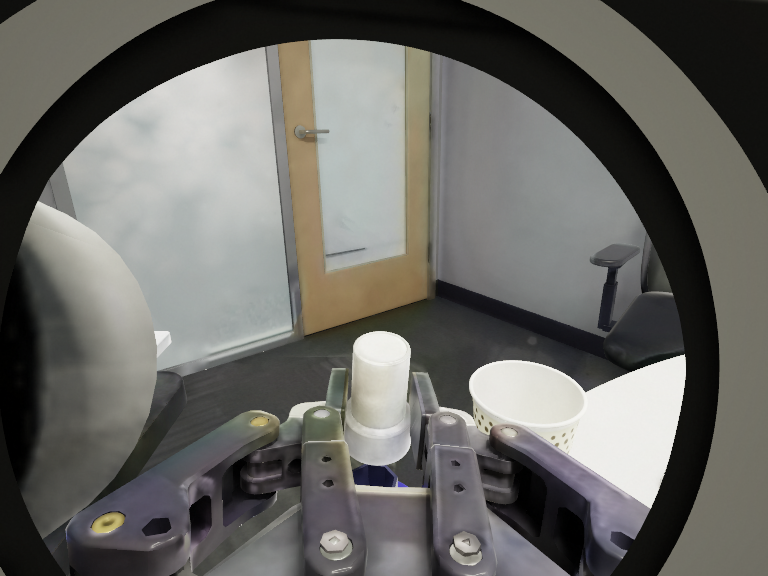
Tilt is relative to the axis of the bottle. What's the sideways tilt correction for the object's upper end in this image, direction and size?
Left, 4°

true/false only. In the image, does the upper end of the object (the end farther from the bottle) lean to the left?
false

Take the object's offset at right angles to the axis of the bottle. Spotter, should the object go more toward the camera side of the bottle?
No

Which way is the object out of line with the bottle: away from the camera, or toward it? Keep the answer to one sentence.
It is out of line toward the camera.

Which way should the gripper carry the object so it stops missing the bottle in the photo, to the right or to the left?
It should carry it to the left.

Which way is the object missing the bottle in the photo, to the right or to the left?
It's missing it to the right.

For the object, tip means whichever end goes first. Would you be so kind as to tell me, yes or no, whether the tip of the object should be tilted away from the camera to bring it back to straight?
No
